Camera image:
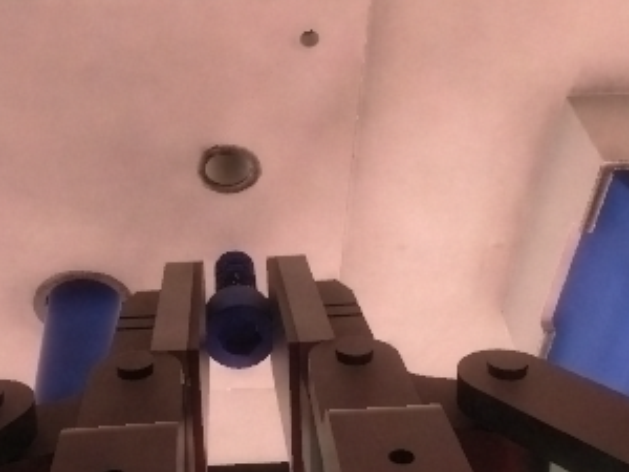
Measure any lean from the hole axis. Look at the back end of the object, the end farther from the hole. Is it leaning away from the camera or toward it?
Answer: Toward it

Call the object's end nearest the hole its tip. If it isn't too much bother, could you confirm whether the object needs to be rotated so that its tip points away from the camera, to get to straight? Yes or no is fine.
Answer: No

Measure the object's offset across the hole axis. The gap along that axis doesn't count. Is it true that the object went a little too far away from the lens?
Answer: Yes

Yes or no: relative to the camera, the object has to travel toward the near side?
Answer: Yes

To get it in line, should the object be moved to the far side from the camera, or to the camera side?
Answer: To the camera side, 20.3 mm.
